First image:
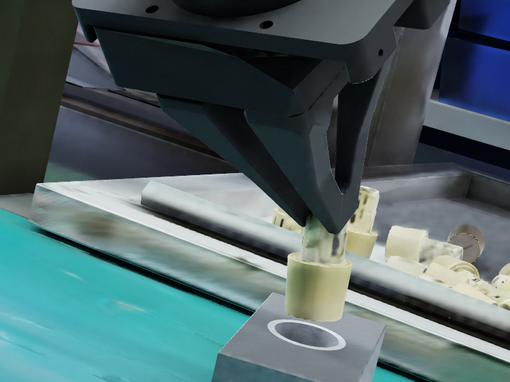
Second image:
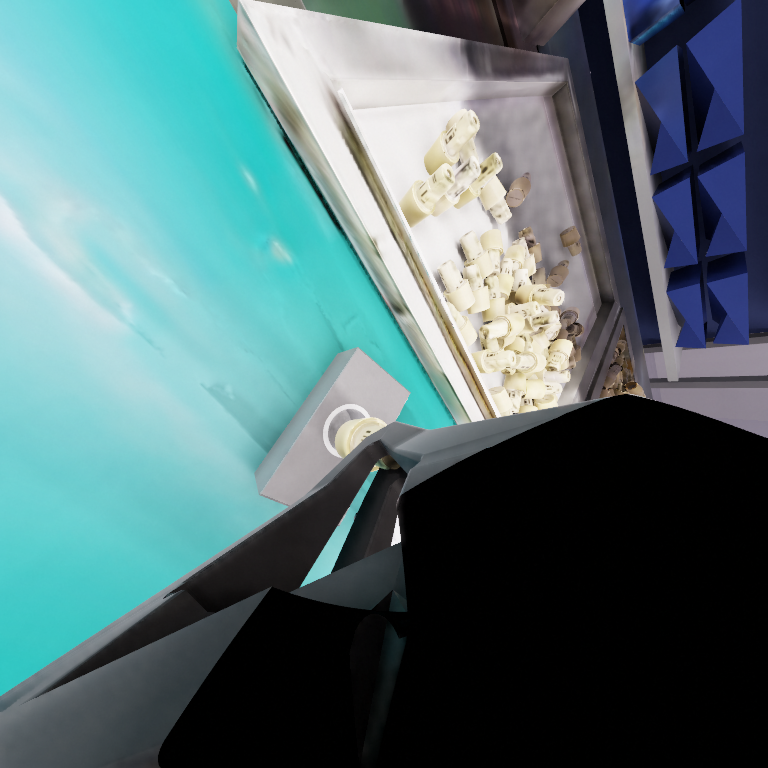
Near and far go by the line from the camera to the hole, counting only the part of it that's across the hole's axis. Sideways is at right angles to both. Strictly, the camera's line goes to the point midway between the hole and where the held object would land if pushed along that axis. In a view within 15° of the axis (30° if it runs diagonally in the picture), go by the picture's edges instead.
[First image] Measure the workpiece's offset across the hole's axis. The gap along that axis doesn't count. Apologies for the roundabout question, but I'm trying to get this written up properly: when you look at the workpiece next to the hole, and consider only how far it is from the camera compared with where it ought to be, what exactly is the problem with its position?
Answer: It's too close to the camera
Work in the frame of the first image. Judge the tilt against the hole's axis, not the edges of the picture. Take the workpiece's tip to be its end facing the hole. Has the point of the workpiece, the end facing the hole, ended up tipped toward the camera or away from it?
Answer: Toward the camera
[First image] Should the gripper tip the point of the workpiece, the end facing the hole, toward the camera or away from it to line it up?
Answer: Away from it
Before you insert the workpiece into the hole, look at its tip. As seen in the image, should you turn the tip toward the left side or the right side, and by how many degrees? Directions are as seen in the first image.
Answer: The left side, 6 degrees
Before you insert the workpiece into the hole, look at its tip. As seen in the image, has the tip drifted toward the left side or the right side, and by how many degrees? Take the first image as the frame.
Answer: The right side, 6 degrees
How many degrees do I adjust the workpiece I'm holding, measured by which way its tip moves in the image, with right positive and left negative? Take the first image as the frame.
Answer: -6°
